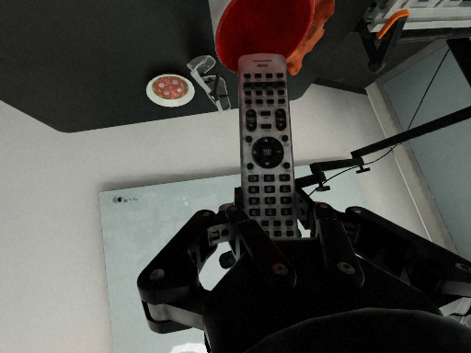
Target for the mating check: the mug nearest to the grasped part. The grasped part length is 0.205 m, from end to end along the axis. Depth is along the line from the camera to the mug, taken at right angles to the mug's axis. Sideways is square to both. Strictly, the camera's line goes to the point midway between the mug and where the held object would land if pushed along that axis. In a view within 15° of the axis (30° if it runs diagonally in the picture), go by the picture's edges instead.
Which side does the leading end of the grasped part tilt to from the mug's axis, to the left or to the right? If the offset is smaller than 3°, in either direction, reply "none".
Right

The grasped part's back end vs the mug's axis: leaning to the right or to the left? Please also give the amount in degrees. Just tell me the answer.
Left, 12.0°

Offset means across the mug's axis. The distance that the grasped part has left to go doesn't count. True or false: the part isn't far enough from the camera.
False

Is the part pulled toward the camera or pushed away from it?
pushed

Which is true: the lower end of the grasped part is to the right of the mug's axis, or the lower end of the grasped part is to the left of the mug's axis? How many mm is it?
Left, 7.8 mm

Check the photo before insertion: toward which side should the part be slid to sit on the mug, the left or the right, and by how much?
The right, 7.8 mm

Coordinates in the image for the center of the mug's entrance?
(263, 38)

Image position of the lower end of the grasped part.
(260, 57)

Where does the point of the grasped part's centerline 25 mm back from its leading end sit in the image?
(261, 80)

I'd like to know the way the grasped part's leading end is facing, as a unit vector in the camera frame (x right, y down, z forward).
[-0.03, -0.99, 0.13]

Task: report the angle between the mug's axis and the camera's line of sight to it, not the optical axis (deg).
46.2°

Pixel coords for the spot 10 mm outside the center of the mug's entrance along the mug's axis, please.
(266, 47)

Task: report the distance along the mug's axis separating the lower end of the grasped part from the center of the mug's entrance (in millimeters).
2.8 mm

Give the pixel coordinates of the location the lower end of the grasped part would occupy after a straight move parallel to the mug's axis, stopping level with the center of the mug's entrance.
(259, 55)

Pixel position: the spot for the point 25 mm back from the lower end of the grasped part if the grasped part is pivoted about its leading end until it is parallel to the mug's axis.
(266, 79)
